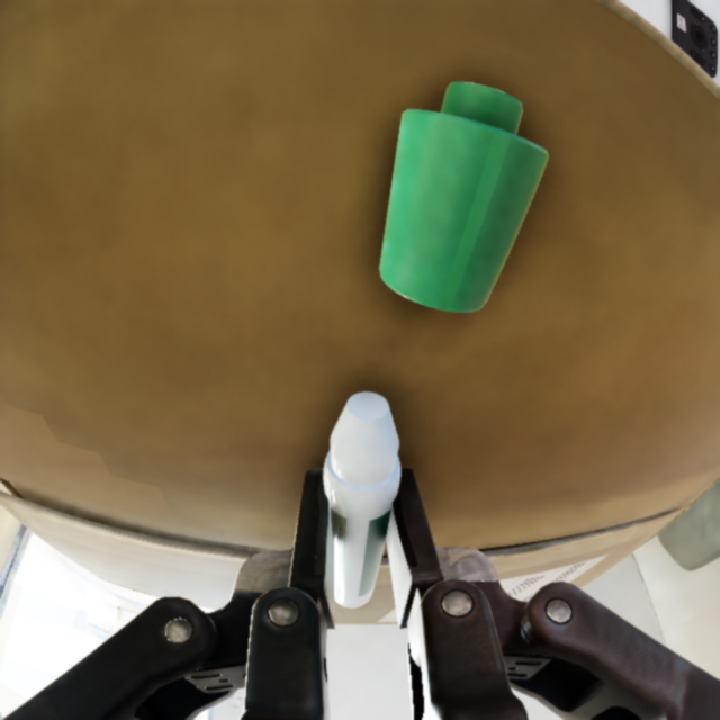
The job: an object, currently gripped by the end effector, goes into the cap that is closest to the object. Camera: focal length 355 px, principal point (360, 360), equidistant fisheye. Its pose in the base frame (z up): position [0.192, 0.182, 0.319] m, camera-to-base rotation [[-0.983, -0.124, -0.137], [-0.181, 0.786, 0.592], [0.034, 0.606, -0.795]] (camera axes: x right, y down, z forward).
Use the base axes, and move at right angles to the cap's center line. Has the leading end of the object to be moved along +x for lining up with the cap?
No
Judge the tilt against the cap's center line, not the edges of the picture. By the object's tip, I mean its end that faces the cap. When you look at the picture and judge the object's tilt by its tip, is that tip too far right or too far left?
The tip is too far left.
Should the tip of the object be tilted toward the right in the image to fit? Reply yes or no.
yes
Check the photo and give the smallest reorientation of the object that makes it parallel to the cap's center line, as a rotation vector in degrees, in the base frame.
[-2, 0, -8]
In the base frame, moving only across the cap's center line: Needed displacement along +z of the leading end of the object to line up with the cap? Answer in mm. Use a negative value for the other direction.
2.1
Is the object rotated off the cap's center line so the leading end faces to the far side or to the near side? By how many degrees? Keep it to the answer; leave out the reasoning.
Far side, 0.1°
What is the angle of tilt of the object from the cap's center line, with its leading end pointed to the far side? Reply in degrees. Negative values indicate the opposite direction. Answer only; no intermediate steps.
0.1
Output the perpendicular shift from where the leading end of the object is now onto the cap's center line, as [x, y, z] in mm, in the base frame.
[-4.2, 0.0, 2.1]
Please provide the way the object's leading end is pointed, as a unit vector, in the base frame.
[0.13, -0.99, -0.04]
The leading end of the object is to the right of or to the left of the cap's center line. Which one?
Left
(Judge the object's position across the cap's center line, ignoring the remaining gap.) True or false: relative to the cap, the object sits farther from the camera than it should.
True
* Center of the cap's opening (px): (433, 284)
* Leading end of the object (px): (367, 405)
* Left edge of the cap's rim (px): (384, 270)
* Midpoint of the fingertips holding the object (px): (358, 493)
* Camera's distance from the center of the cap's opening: 5.2 cm
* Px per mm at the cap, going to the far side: 2.5
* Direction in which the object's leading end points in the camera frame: [0.05, -0.82, -0.57]
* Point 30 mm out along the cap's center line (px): (386, 425)
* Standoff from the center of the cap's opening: 27.1 mm
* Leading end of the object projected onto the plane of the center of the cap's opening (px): (403, 273)
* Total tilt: 8.0°
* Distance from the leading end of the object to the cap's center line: 4.7 mm
